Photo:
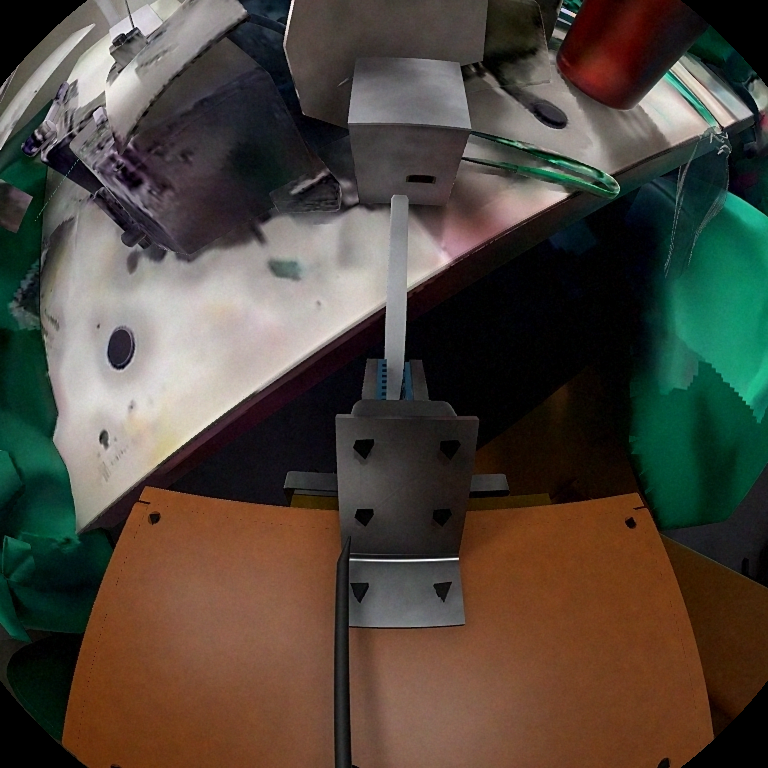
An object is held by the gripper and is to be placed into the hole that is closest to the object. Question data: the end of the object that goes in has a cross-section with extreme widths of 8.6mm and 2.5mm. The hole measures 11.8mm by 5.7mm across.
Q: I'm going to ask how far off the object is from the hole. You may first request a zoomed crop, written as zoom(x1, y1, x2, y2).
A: zoom(340, 150, 450, 260)
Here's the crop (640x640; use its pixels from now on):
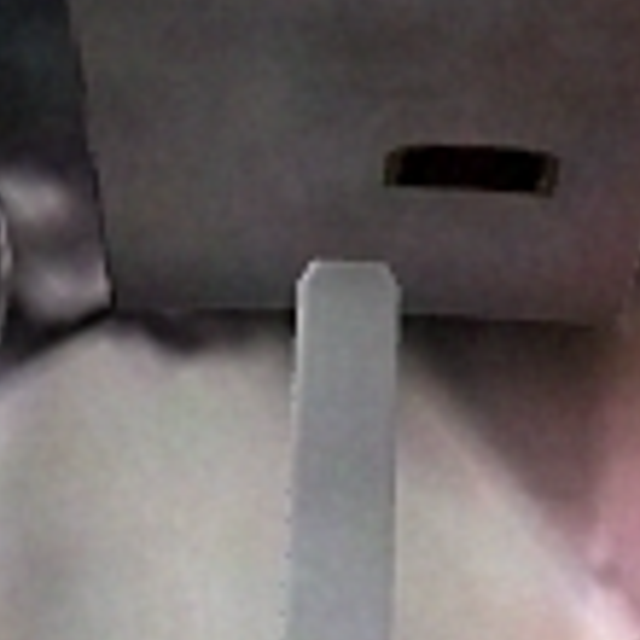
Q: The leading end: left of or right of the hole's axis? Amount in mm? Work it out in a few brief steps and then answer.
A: Leading end at [348, 264], hole at [472, 168]
Gap along the axis ≈ 8.7 mm
Pushed straight in, it lands at [348, 180]
Its miss has a component of 123.3 px left
Scale that way ≈ 12.27 px/mm
Offset = 123.3 / 12.27 = 10.0 mm
Answer: 10.0 mm left
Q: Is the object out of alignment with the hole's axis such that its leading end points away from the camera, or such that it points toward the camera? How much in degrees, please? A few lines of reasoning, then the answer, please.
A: If it were straight, the object would be seen about 57° from end-on
It's seen about 73° from end-on
Its rear end leans 73 - 57 = 16° away from the camera, so its leading end points toward the camera
Answer: 16 deg toward
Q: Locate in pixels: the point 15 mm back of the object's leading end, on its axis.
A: [345, 437]
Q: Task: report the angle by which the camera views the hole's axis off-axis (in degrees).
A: 54
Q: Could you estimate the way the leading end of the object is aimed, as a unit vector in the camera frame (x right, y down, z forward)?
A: [0.02, -0.96, -0.27]
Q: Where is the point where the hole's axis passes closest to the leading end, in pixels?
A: [474, 252]
